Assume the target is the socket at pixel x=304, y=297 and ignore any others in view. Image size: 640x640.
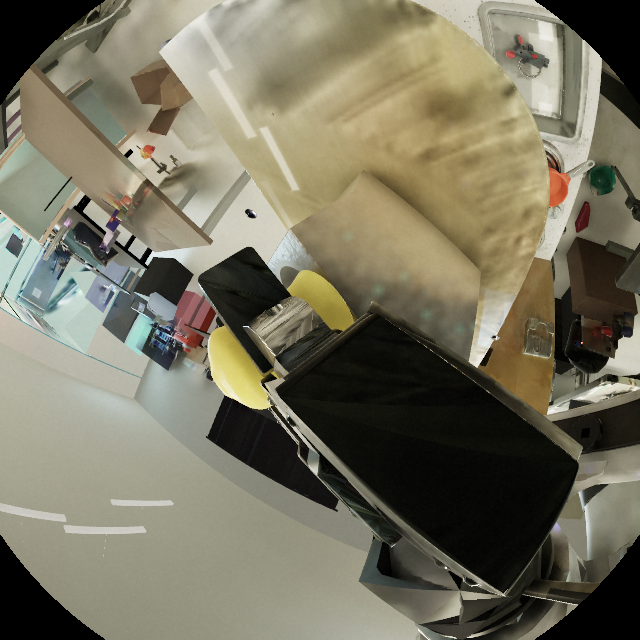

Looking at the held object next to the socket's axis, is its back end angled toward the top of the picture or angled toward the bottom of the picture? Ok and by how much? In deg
Up, 4°

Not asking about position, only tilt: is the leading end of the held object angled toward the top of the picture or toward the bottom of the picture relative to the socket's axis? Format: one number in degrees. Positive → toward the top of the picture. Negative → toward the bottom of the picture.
-4

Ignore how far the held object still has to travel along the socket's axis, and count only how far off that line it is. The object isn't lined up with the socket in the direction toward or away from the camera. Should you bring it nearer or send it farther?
Farther

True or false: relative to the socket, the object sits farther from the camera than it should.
False

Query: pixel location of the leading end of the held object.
[325, 307]

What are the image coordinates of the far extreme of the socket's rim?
[296, 306]

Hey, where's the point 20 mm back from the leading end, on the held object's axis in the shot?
[284, 337]

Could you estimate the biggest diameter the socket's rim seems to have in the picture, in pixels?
75 px

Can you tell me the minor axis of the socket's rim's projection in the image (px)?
27 px

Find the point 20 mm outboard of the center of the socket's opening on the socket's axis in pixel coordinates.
[272, 324]

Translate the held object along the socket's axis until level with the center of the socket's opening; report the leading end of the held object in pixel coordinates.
[332, 301]

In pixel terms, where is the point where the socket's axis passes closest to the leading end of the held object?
[297, 303]
